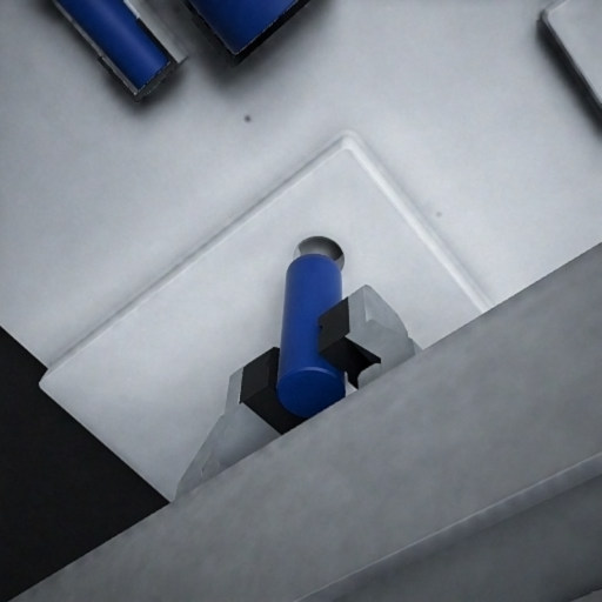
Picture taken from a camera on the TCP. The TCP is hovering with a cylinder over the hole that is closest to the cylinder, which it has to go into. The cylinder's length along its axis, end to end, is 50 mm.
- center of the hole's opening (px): (318, 260)
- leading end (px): (313, 276)
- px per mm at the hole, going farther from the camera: 2.7
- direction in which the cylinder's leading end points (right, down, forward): [0.03, -0.59, 0.81]
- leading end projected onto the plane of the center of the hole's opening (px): (320, 238)

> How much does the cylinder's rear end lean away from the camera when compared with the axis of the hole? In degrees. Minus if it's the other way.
+6

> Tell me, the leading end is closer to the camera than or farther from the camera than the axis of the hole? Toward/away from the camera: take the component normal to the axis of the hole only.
closer

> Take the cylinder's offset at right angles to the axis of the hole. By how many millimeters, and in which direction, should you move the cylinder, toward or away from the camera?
7.9 mm away from the camera
